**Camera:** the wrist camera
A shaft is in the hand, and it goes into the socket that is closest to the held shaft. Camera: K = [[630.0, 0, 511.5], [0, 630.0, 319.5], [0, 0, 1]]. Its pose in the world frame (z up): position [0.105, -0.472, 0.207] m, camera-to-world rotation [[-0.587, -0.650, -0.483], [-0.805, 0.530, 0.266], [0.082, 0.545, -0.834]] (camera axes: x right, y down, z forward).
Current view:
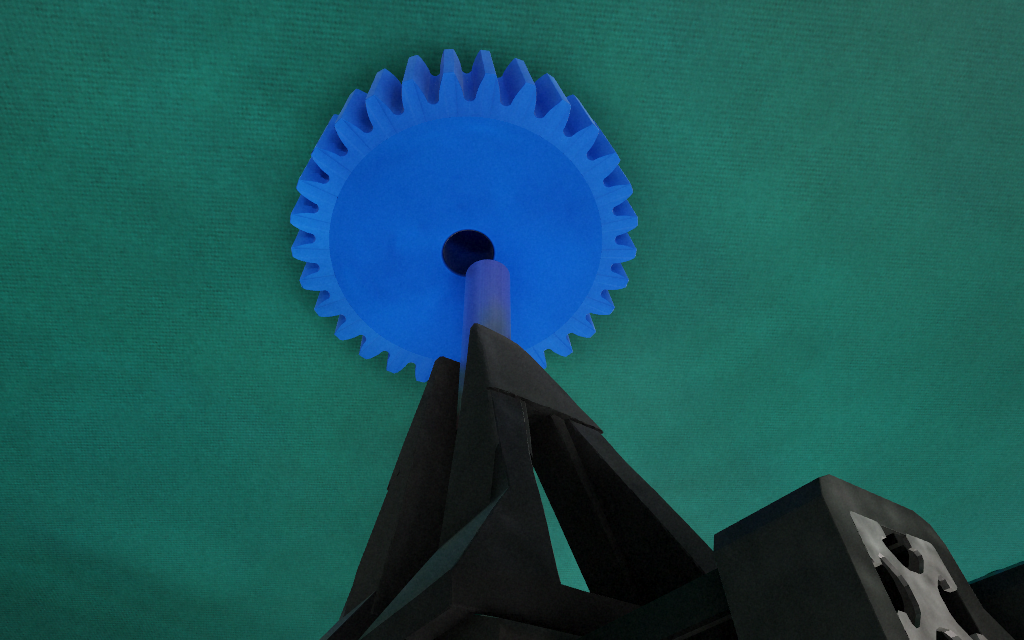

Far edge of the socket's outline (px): (470, 275)
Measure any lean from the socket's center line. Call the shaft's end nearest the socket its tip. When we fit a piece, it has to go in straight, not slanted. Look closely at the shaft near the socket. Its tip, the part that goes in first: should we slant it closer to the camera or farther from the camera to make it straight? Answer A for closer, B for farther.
B
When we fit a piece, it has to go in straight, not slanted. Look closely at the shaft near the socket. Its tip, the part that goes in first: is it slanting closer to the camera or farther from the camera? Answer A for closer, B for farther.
A
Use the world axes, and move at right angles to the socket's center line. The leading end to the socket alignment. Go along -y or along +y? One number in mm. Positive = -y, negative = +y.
-2.7
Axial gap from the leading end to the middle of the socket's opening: 9.3 mm
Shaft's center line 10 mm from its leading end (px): (487, 300)
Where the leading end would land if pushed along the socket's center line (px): (486, 260)
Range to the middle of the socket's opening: 18.0 cm
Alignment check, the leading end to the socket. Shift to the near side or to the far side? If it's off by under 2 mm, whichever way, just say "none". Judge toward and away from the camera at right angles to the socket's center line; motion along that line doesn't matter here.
Near side
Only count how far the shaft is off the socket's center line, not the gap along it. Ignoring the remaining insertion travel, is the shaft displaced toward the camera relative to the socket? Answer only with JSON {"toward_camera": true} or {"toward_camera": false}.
{"toward_camera": false}
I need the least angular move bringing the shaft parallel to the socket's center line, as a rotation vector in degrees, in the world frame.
[9, 6, 0]
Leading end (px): (487, 275)
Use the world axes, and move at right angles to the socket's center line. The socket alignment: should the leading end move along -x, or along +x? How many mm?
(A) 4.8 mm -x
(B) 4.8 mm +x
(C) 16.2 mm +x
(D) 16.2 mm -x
B
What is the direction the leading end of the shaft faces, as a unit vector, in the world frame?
[0.11, -0.16, -0.98]
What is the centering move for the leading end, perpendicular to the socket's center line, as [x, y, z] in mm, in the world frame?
[4.8, 2.7, 0.0]
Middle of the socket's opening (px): (468, 253)
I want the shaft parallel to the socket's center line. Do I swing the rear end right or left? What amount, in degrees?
4.3° right
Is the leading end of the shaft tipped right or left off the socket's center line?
Right
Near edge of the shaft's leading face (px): (486, 258)
